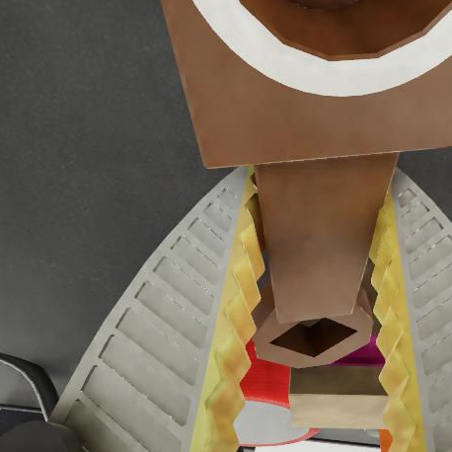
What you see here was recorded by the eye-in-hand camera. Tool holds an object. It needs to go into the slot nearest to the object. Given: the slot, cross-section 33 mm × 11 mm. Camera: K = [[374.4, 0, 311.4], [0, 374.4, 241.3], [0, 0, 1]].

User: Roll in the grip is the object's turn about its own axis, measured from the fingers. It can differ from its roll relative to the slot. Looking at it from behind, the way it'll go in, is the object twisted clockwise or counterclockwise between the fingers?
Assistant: counterclockwise
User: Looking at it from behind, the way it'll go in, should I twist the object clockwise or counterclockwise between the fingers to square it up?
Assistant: clockwise
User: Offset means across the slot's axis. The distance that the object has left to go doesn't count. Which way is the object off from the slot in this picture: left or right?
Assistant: left
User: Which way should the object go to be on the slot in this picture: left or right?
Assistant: right
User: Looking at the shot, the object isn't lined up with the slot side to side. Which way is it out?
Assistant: Left
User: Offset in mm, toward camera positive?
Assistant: 14.1 mm
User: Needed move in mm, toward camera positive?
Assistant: -14.1 mm
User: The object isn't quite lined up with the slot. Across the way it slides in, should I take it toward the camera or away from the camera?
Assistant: away
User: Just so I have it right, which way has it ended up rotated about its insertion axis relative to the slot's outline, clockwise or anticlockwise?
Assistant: Anticlockwise
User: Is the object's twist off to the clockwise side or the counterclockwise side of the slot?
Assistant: counterclockwise
